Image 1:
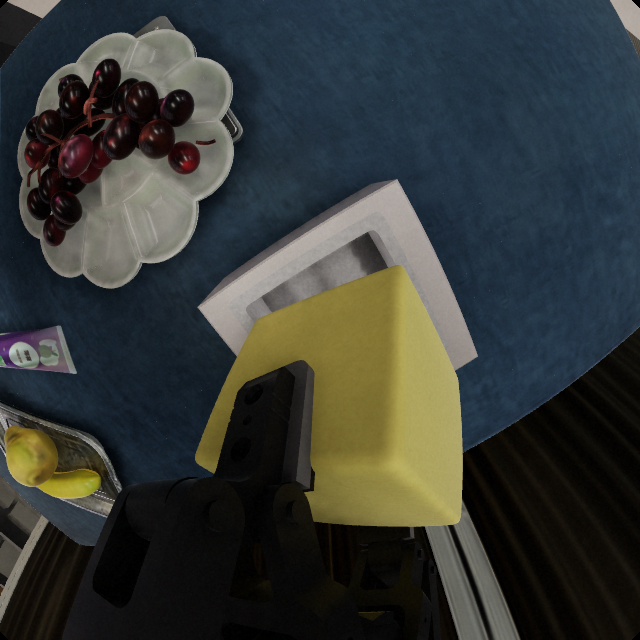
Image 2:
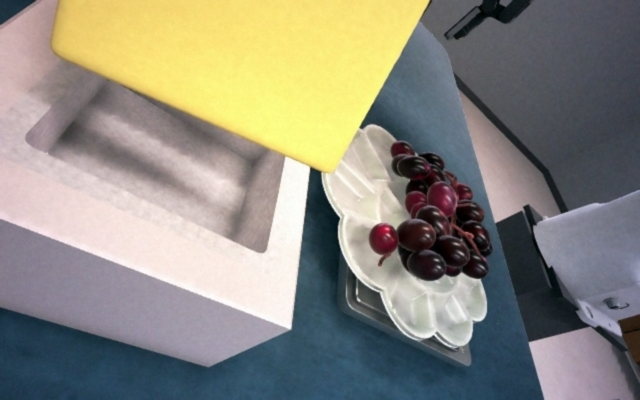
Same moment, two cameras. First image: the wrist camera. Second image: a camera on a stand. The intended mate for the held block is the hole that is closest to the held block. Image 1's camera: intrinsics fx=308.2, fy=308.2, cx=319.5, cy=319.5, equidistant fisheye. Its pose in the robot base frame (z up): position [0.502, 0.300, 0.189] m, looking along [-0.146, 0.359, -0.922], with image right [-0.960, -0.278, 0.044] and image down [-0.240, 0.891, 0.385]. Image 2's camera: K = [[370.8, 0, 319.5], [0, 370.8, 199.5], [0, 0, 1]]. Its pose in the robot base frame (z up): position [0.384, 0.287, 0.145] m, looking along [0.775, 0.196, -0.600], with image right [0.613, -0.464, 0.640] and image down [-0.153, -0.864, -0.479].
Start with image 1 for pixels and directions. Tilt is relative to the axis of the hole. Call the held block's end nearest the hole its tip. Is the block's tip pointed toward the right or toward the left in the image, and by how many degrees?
Toward the right, 21°
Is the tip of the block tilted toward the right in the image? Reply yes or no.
yes
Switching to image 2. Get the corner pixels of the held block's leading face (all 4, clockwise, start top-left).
(44, 55), (133, 29), (300, 112), (333, 180)
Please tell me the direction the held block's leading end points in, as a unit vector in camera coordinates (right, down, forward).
[-0.47, 0.81, 0.35]
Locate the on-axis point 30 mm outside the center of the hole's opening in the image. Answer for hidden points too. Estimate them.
(238, 74)
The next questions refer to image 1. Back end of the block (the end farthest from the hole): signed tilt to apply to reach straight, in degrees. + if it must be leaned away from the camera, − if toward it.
-16°
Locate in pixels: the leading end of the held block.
(361, 349)
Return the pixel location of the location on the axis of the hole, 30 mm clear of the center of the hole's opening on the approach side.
(355, 358)
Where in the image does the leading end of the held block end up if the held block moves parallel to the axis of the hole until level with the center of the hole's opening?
(354, 329)
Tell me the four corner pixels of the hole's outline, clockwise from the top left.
(242, 308), (374, 226), (437, 347), (323, 410)
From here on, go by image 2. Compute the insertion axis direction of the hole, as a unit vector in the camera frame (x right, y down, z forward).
[-0.64, 0.48, 0.60]
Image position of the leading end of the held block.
(218, 93)
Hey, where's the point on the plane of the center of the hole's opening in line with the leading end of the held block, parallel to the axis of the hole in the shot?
(189, 133)
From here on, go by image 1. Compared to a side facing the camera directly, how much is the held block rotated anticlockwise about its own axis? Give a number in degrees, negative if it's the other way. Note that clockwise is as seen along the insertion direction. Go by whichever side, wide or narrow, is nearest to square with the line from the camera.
35
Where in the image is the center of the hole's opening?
(346, 329)
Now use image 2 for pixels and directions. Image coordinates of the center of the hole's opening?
(197, 130)
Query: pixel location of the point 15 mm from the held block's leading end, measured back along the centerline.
(236, 49)
